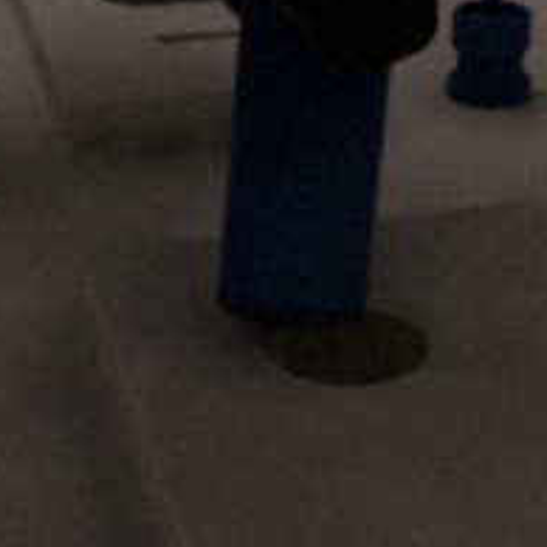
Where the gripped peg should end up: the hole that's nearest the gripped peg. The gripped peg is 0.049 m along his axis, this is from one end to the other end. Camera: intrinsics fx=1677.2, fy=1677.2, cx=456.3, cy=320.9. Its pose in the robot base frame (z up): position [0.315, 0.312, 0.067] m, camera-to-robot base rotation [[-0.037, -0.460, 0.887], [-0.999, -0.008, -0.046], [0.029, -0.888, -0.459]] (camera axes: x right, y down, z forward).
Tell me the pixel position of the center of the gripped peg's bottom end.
[290, 313]
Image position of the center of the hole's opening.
[350, 345]
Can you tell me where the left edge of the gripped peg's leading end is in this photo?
[215, 305]
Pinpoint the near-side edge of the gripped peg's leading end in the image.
[291, 329]
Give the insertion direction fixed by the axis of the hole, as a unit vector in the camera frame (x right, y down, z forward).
[-0.03, 0.89, 0.46]
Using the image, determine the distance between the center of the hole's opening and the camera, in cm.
17.9 cm
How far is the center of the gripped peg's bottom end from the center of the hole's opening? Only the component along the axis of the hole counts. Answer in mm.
2.4 mm
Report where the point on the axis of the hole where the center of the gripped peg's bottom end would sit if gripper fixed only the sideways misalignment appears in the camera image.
[350, 325]
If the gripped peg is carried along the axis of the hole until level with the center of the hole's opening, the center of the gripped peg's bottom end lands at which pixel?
[291, 333]
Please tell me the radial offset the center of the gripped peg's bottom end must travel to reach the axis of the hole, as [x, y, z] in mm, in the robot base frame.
[-2.7, -6.4, 0.0]
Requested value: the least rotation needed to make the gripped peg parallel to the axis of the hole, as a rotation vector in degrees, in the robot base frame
[-6, -15, 0]
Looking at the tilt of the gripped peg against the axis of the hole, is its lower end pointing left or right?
left
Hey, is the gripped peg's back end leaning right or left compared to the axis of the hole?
right
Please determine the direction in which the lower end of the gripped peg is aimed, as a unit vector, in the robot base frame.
[-0.26, 0.10, -0.96]
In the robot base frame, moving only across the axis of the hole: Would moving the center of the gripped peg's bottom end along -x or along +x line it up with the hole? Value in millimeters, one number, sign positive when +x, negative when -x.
-2.7
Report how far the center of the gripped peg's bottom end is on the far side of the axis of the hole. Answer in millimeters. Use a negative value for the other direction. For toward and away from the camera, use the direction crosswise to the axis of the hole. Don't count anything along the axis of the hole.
+3.0
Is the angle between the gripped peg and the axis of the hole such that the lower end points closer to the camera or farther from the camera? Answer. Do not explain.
closer
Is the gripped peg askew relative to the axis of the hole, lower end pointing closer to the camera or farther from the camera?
closer
